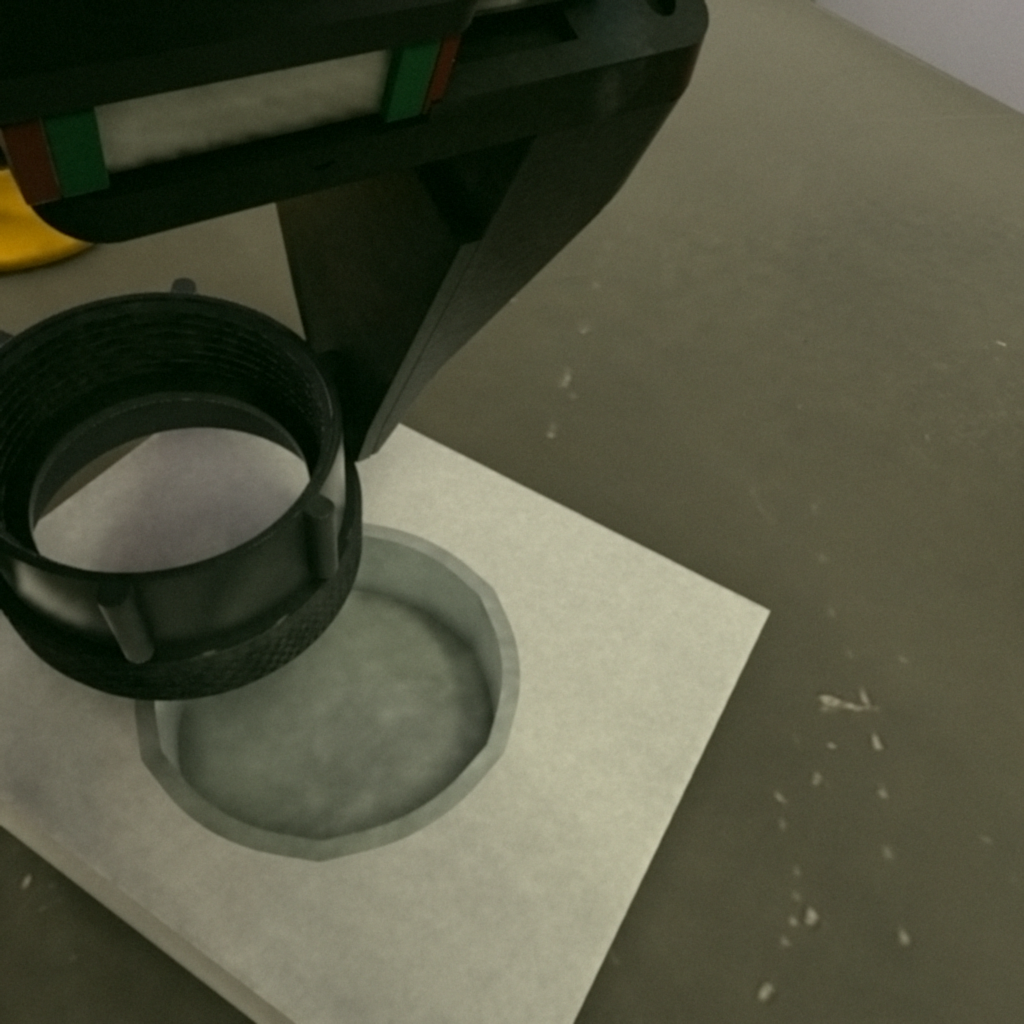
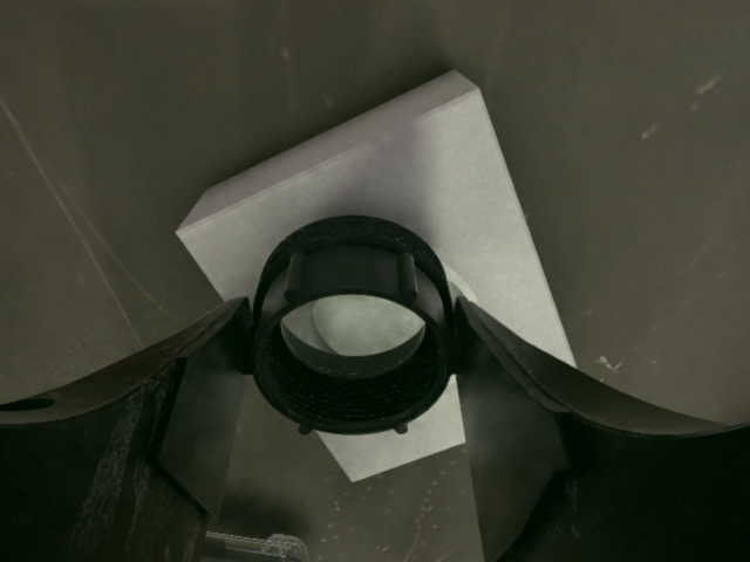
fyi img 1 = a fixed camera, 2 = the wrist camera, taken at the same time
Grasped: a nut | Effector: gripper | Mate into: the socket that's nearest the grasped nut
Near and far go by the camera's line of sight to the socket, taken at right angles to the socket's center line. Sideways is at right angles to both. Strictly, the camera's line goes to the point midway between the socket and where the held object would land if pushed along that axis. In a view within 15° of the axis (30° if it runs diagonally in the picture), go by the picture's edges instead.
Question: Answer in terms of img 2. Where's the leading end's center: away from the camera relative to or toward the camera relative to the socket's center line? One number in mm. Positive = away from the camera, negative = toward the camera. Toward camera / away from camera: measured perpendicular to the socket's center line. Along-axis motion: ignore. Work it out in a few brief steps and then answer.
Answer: Img 2: leading end at (355, 295), socket at (391, 335)
Img 1: leading end at (193, 544), socket at (334, 666)
Let g be the gap along the axis, d the offset away from img 2's camera, and s the offset to the right in img 2
s ≈ -10.9 mm
In img 2 it looks -13.2 mm out along the axis: 0.57 g + 0.82 d + 0.04 s = -13.2
In img 1 it looks 23.6 mm out along the axis: 0.51 g - 0.79 d + 0.36 s = 23.6
Solving: g = 14.4 mm, d = -25.6 mm
Final answer: -25.6

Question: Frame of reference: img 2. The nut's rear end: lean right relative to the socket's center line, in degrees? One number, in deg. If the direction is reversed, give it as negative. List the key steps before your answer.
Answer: Leading end at (355, 295)
30 mm back along its center line: (353, 364)
If it were straight, that would be at (355, 354)
The difference has a component of 3.1 px left
At about 3.91 px/mm, that's 3.1 / 3.91 = 0.8 mm
Its rear end leans asin(0.8 / 30) = 2° that way, so its leading end points right
Final answer: -2

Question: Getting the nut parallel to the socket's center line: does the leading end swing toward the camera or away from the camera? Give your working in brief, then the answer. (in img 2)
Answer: If it were straight, the nut would be seen about 30° from end-on
It's seen about 36° from end-on
Its rear end leans 36 - 30 = 6° away from the camera, so its leading end points toward the camera
Final answer: away
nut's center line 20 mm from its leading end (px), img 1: (171, 472)
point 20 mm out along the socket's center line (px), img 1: (326, 600)
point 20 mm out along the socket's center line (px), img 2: (395, 371)
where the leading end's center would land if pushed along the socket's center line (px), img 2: (355, 273)
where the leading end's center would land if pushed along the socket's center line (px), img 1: (208, 594)

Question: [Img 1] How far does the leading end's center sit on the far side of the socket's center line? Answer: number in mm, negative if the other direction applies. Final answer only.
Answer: +21.0

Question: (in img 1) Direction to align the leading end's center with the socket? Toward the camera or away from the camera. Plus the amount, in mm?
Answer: 21.0 mm toward

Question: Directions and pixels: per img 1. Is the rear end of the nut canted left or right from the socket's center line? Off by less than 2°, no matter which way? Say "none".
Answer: none
